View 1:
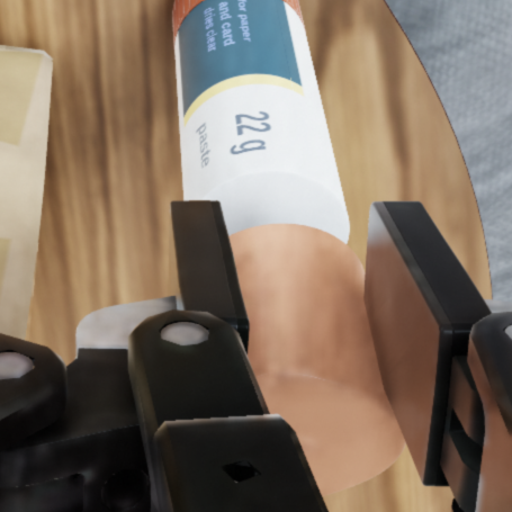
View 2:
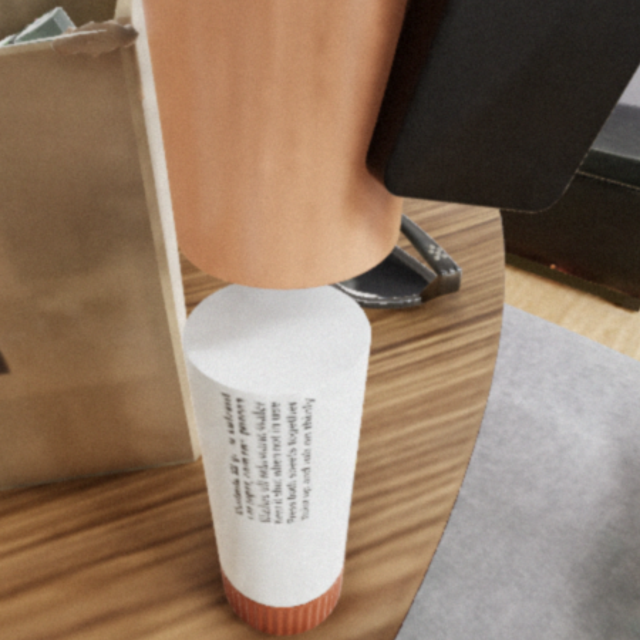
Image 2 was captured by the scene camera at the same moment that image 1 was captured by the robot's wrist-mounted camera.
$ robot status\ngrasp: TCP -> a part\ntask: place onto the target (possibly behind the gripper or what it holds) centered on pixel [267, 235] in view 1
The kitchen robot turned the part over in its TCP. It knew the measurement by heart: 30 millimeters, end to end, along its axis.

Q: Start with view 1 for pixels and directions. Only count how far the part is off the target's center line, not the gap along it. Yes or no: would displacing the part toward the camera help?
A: No
